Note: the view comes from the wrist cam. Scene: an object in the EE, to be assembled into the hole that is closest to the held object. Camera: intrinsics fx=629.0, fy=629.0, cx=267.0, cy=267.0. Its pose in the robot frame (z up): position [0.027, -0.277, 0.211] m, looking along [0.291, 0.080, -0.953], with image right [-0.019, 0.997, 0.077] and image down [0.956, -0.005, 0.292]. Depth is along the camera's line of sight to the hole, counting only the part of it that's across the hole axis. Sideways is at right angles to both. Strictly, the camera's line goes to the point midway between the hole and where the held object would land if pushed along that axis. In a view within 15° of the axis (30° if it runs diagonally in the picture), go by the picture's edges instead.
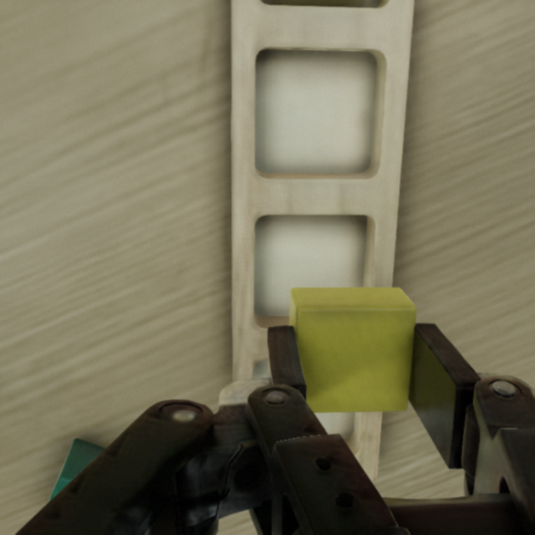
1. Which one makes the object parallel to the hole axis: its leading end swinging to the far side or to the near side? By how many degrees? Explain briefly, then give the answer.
Leading end at x=342, y=337
10 mm back along its center line: x=349, y=351
If it were straight, that would be at x=349, y=351
The difference has a component of 0.4 px to the near side
At about 3.28 px/mm, that's 0.4 / 3.28 = 0.1 mm
Its rear end leans asin(0.1 / 10) = 1° that way, so its leading end points to the far side
So: 1° to the near side

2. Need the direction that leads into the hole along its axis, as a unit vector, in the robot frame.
[0.00, 0.00, -1.00]

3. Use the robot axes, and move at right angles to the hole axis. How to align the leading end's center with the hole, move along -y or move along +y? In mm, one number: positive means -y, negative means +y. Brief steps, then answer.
Move right ≈ 0.5 mm, along [-0.45, 0.89, 0.00]
Move to the far side ≈ -10.9 mm, along [0.89, 0.45, 0.00]
y: 0.5 × 0.89 + -10.9 × 0.45 = -4.5 mm
So: 4.5

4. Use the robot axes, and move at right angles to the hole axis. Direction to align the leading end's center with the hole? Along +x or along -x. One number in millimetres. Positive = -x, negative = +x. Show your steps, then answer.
Move right ≈ 0.5 mm, along [-0.45, 0.89, 0.00]
Move to the far side ≈ -10.9 mm, along [0.89, 0.45, 0.00]
x: 0.5 × -0.45 + -10.9 × 0.89 = -9.9 mm
So: 9.9

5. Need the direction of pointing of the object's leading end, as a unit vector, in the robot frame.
[0.01, 0.01, -1.00]

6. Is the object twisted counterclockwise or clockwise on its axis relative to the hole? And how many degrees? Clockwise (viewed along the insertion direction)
0°

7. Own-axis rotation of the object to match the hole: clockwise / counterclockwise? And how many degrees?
0°

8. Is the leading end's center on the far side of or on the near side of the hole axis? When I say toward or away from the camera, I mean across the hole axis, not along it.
far side

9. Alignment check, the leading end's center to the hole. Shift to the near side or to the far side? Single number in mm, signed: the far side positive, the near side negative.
-10.9

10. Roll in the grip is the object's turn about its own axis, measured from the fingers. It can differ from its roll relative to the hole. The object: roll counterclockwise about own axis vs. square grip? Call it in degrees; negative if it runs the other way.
-2

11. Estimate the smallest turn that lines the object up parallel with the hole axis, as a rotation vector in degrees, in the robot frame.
[-1, 0, 0]

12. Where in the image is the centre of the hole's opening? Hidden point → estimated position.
x=313, y=273

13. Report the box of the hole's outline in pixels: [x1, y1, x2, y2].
[253, 214, 376, 328]

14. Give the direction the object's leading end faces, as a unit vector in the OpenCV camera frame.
[-0.07, -0.28, 0.96]

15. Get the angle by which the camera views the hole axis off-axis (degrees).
20

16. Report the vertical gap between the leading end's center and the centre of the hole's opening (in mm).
30.2

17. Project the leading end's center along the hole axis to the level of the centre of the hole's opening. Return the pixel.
x=325, y=301

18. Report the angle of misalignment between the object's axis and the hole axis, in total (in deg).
1

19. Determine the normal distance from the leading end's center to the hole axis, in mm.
10.9
